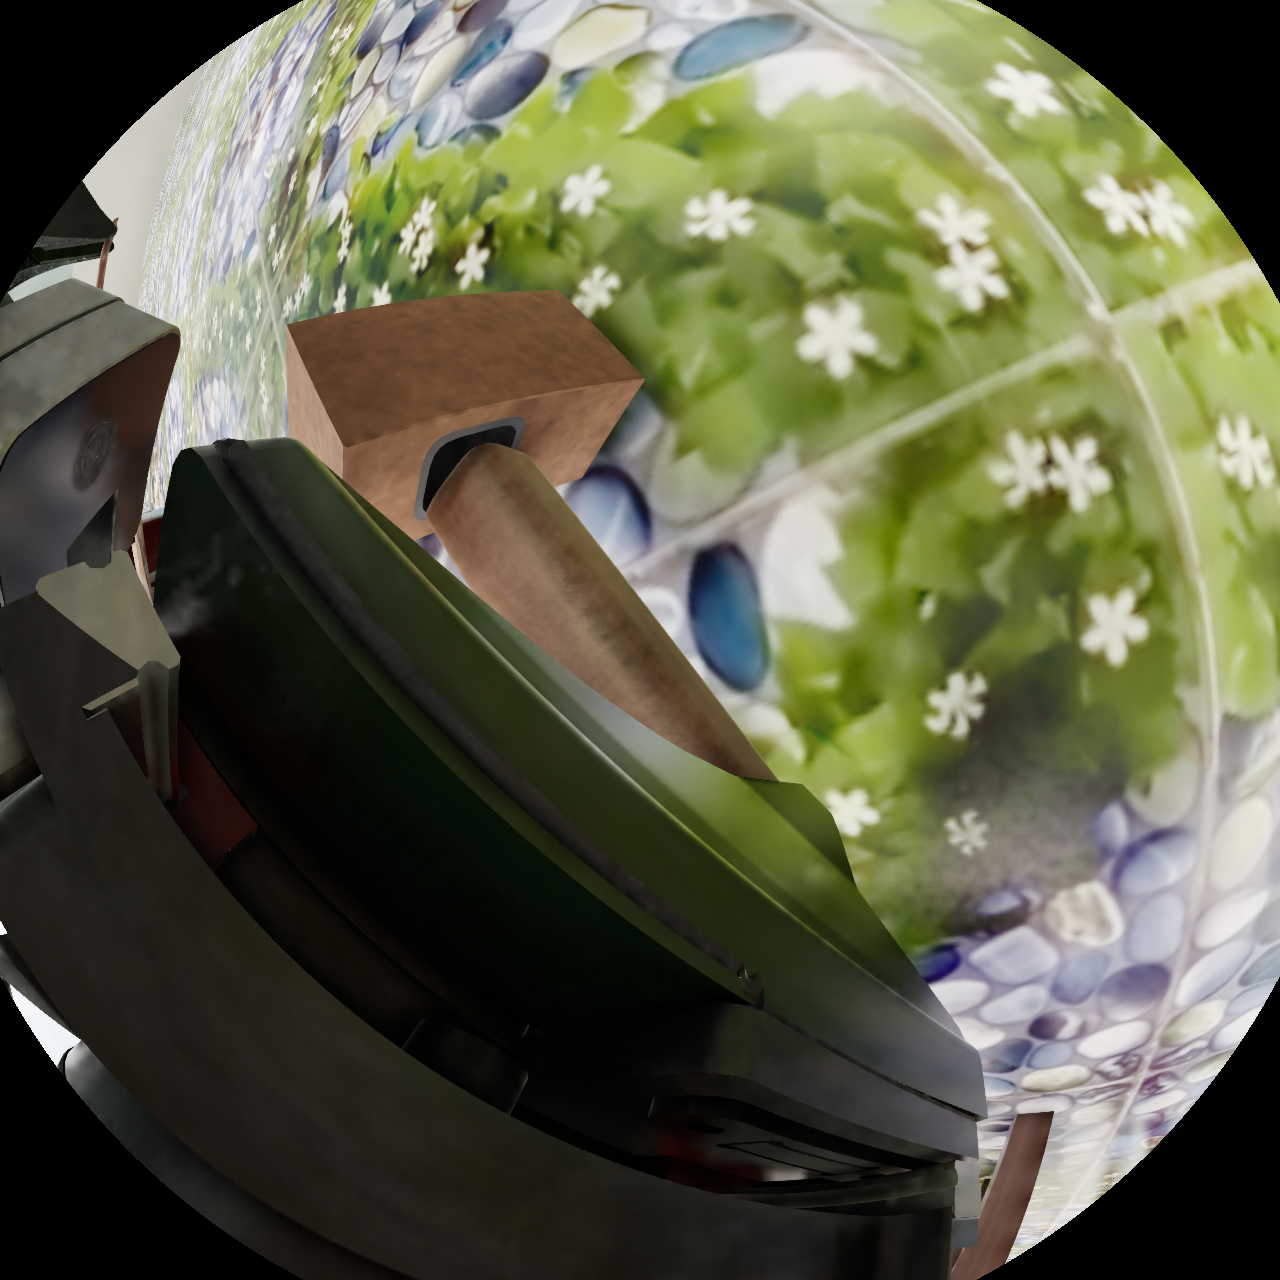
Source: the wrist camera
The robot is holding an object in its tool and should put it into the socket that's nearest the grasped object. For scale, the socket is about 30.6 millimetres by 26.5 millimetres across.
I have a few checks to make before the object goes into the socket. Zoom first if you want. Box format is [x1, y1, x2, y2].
[260, 320, 670, 730]
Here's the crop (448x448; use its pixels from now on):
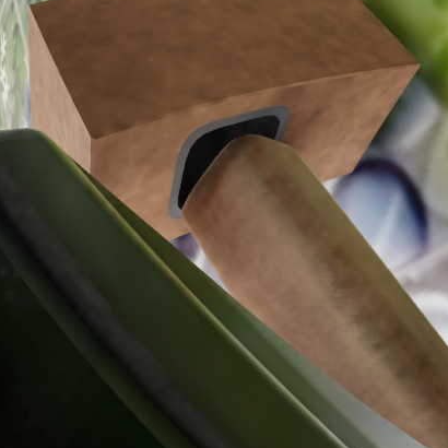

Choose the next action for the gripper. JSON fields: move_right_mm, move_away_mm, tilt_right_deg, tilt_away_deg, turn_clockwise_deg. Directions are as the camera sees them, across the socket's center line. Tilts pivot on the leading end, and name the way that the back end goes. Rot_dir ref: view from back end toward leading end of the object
{"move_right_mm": 0.2, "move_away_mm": -4.2, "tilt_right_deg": 0, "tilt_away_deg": 7, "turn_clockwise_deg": -31}

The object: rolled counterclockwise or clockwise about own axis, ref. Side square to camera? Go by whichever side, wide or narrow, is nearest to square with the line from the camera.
Counterclockwise
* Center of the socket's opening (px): (227, 164)
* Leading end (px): (234, 175)
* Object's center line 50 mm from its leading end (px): (338, 324)
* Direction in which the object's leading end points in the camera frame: [-0.59, -0.79, 0.17]
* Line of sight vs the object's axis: 54 degrees
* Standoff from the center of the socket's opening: 2 mm
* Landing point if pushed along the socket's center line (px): (230, 171)
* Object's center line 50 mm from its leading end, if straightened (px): (341, 330)
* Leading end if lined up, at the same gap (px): (230, 169)
